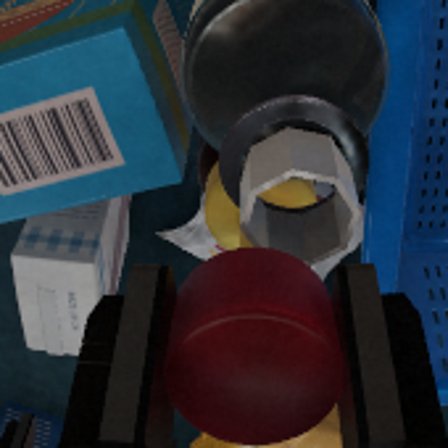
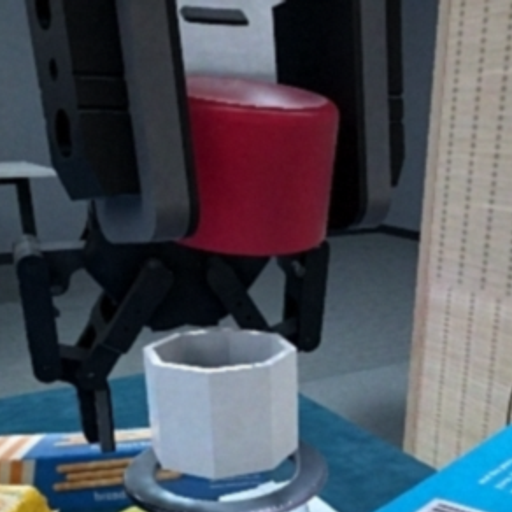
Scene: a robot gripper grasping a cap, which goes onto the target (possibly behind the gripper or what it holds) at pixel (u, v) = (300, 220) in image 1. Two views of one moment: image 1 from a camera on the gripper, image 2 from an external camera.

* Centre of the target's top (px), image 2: (220, 348)
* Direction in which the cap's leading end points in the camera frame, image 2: [-0.12, 0.85, 0.51]
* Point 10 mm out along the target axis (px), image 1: (303, 251)
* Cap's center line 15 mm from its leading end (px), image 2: (242, 130)
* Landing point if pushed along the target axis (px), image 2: (241, 326)
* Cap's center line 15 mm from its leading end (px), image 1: (254, 363)
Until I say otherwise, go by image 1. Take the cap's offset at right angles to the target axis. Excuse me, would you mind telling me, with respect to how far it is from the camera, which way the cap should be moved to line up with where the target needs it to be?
Nearer the camera
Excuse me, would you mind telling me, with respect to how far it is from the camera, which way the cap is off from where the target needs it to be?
Too far from the camera
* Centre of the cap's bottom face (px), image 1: (253, 317)
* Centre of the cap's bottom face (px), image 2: (237, 224)
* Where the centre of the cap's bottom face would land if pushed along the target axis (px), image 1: (253, 259)
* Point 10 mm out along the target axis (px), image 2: (216, 285)
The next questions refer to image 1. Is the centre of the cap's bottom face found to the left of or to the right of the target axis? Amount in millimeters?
Left, 9.9 mm
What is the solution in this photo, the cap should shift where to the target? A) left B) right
B
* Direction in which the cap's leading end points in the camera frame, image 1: [-0.06, -0.28, 0.96]
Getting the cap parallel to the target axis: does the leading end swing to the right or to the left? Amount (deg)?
Right, 0.5°
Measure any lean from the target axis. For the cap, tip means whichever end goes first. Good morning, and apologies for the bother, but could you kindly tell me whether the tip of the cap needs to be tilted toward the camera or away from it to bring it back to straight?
Toward
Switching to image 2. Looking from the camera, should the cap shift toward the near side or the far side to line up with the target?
Near side
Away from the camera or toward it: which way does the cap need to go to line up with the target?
toward
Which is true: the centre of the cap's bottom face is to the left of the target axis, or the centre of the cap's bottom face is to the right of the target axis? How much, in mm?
Right, 3.8 mm
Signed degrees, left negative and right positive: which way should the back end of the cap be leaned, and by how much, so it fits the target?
-5.3°
